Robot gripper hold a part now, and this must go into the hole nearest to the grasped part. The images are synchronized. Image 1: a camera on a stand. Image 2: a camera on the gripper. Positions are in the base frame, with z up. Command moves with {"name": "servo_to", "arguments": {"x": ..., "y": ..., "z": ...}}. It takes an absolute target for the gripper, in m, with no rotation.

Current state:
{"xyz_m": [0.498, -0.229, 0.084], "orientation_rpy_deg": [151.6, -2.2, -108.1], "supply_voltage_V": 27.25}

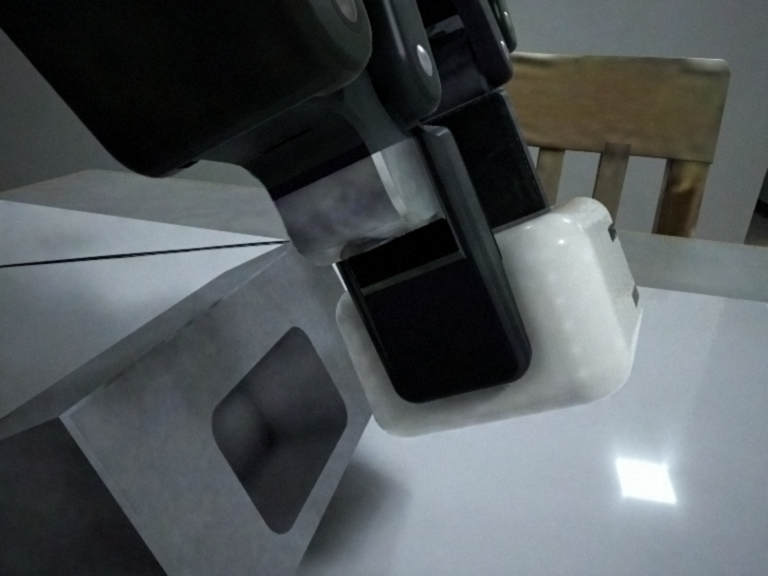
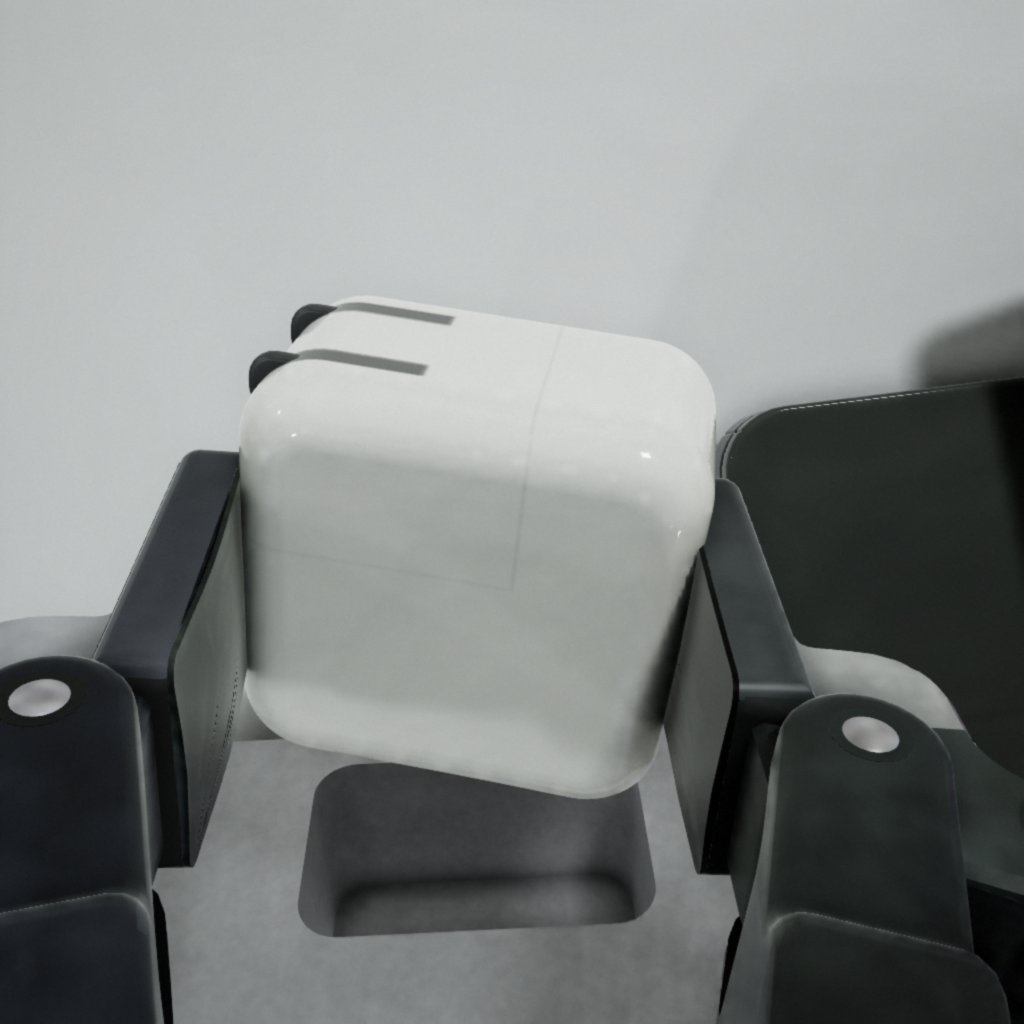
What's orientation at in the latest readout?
[151.6, -2.2, -108.1]
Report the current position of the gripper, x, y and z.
[0.498, -0.229, 0.084]
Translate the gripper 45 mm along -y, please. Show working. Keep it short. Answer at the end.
Now at [0.498, -0.229, 0.084]
Move by [0.000, -0.045, 0.000]
x: 0.498 + 0.000 = 0.498
y: -0.229 - 0.045 = -0.274
z: 0.084 + 0.000 = 0.084
=> {"name": "servo_to", "arguments": {"x": 0.498, "y": -0.274, "z": 0.084}}
